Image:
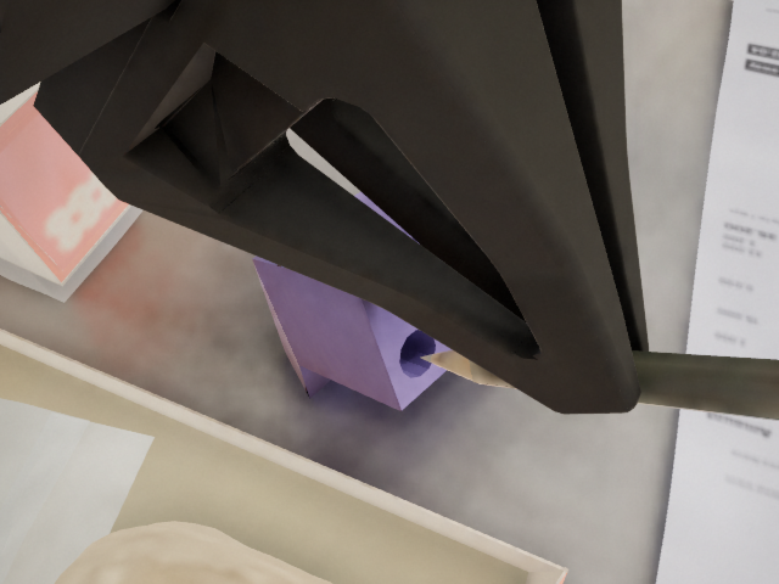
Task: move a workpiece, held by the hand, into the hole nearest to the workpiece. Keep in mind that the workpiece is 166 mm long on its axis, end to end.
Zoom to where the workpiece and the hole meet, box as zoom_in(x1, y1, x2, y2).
zoom_in(330, 290, 480, 440)
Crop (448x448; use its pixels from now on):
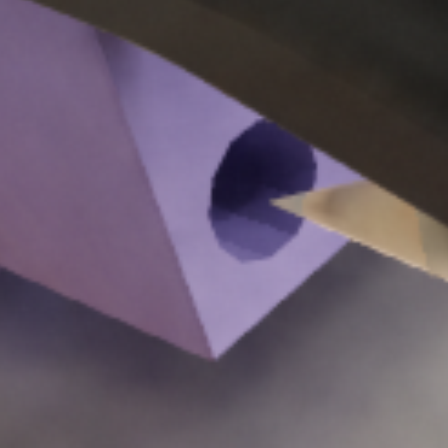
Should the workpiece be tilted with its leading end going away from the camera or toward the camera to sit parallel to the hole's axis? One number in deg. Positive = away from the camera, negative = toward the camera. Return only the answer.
-3
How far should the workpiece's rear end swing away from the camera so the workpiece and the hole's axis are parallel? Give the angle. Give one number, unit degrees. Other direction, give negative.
+3
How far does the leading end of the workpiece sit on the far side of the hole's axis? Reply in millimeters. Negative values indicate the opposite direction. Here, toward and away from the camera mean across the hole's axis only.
-5.9
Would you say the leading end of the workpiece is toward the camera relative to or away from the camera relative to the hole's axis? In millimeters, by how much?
5.9 mm toward
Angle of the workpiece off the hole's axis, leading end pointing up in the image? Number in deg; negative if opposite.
-10
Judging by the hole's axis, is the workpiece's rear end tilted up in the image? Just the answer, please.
Yes
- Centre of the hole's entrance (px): [264, 190]
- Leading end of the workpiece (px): [268, 201]
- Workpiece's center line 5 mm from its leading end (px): [323, 206]
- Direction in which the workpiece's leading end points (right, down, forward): [-0.68, 0.01, 0.73]
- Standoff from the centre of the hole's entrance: 6.0 mm
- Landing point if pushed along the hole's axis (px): [205, 179]
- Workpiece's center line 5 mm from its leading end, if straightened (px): [322, 221]
